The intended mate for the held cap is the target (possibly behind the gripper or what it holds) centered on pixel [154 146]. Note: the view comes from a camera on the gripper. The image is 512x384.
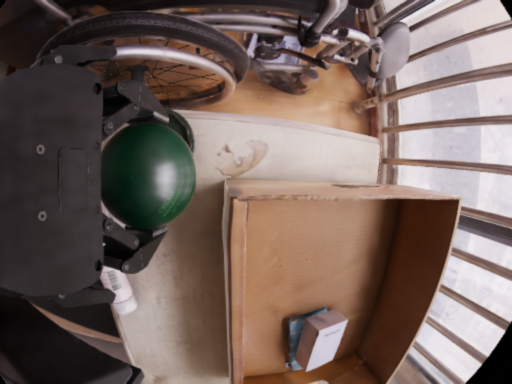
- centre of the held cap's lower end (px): (145, 175)
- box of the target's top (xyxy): [121, 109, 190, 183]
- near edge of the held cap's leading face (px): (196, 176)
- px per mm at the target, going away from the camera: 1.0
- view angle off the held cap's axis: 17 deg
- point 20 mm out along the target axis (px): (147, 144)
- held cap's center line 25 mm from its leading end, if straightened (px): (132, 179)
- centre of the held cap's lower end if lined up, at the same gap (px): (136, 142)
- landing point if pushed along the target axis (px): (161, 171)

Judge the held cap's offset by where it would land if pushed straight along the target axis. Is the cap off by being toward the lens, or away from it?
Toward the lens, 7.2 mm.
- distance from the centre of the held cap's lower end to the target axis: 24.7 mm
